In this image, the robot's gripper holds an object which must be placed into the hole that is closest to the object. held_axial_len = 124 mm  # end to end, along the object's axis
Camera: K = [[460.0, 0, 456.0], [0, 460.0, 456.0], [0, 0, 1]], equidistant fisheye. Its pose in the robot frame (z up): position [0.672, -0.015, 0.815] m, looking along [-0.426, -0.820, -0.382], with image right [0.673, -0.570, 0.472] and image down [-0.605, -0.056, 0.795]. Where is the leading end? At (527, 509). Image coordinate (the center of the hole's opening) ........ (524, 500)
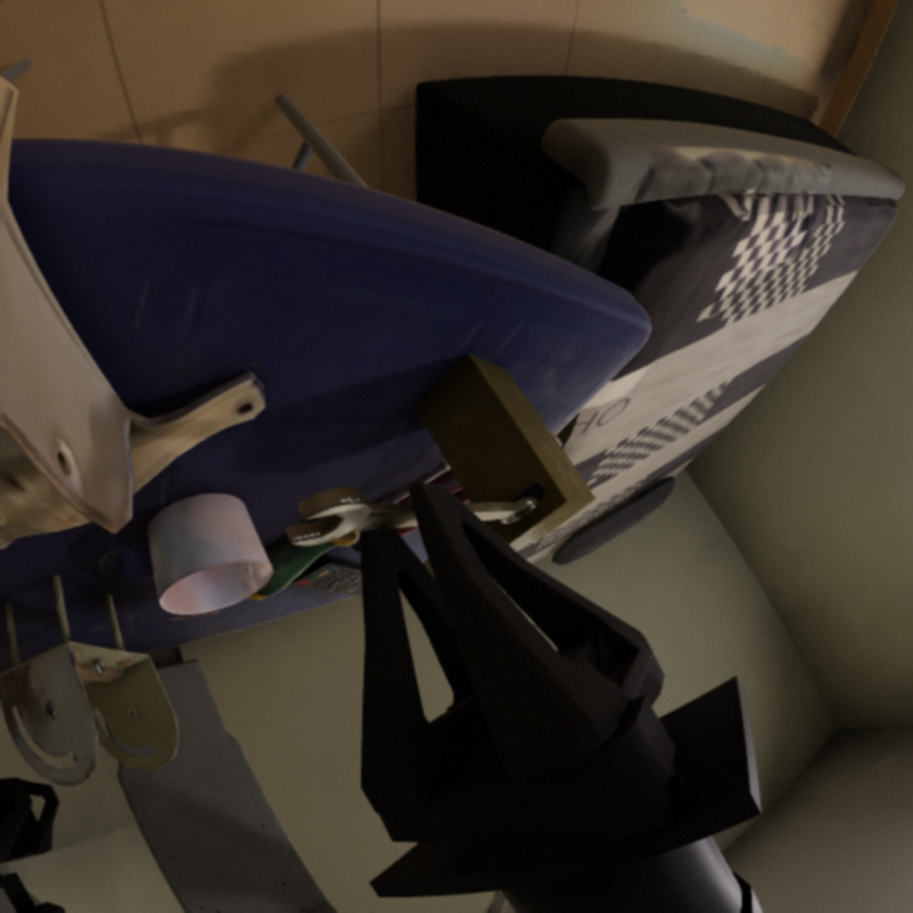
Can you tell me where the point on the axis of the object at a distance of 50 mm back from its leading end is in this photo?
(467, 513)
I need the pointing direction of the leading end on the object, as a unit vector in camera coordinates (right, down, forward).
[0.56, 0.07, 0.83]
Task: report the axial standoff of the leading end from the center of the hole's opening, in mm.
0.6 mm
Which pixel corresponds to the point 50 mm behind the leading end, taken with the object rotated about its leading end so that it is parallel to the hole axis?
(465, 515)
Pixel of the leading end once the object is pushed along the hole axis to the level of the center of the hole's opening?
(528, 509)
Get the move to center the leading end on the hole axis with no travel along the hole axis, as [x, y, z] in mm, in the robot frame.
[0.6, 0.0, -4.5]
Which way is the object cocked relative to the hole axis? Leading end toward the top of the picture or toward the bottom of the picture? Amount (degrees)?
down, 1°
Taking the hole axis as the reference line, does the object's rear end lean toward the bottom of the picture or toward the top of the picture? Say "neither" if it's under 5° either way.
neither
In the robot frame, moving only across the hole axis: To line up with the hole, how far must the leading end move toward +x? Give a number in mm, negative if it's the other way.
0.6
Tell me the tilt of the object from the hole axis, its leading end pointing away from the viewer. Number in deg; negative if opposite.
1
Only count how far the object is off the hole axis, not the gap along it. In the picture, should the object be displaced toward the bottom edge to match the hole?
No
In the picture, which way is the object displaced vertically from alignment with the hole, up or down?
Down
